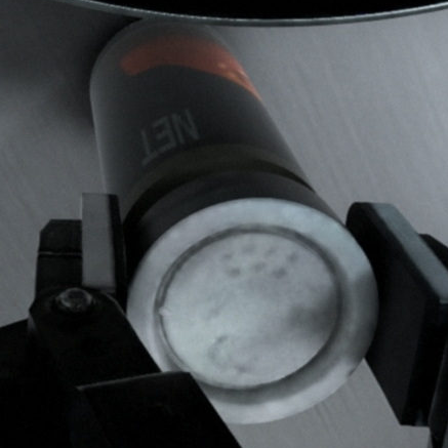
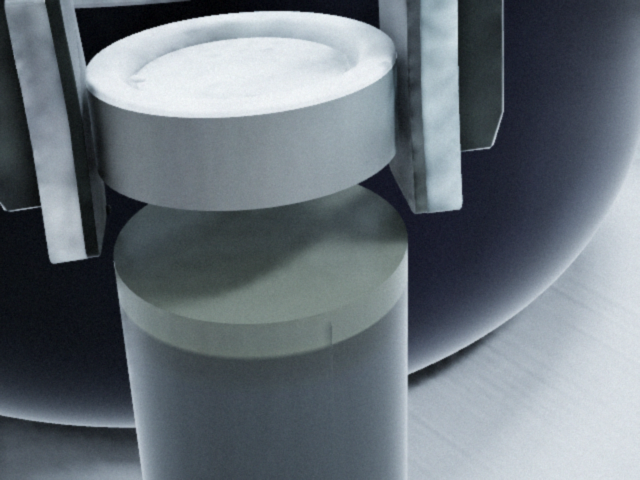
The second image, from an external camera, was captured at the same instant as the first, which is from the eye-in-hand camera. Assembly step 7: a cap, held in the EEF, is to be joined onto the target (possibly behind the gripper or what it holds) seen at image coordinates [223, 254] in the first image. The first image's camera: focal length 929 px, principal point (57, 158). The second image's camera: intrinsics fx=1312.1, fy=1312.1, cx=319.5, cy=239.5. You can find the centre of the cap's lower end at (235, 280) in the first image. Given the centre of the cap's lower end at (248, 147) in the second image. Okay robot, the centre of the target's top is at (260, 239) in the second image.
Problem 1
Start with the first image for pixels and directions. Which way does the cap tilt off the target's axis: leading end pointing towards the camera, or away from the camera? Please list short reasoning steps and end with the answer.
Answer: If it were straight, the cap would be seen about 35° from end-on
It's seen about 30° from end-on
Its rear end leans 35 - 30 = 5° towards the camera, so its leading end points away from the camera
Answer: away
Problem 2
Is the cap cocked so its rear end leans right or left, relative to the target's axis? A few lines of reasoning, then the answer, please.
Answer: Leading end at (235, 280)
10 mm back along its center line: (247, 309)
If it were straight, that would be at (247, 314)
The difference has a component of 1.8 px right
At about 6.25 px/mm, that's 1.8 / 6.25 = 0.3 mm
Its rear end leans asin(0.3 / 10) = 2° that way, so its leading end points left
Answer: right
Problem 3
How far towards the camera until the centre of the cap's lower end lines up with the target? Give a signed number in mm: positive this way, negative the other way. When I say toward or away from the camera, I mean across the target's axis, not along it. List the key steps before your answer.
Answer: The first image: leading end at (235, 280), target at (223, 254)
The second image: leading end at (248, 147), target at (260, 239)
Let g be the gap along the axis, d the offset away from the first image's camera, and s the offset to the right in the first image
s ≈ 0.5 mm
In the first image it looks 4.7 mm out along the axis: 0.55 g + 0.84 d = 4.7
In the second image it looks 12.5 mm out along the axis: 0.86 g - 0.46 d + 0.22 s = 12.5
Solving: g = 12.9 mm, d = -2.8 mm
Answer: -2.8
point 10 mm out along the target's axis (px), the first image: (233, 284)
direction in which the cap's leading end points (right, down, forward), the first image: [-0.01, -0.34, 0.94]
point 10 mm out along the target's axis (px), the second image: (255, 175)
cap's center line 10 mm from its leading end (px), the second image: (241, 76)
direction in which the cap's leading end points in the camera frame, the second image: [0.06, 0.90, 0.44]
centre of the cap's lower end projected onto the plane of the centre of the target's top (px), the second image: (254, 230)
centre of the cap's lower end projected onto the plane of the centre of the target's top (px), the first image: (222, 241)
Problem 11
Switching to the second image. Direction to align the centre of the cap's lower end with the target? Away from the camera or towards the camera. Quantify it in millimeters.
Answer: towards, 2.7 mm
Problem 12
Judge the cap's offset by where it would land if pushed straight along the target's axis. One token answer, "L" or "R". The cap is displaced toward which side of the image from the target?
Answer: L
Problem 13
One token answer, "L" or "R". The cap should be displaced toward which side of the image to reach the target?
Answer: R
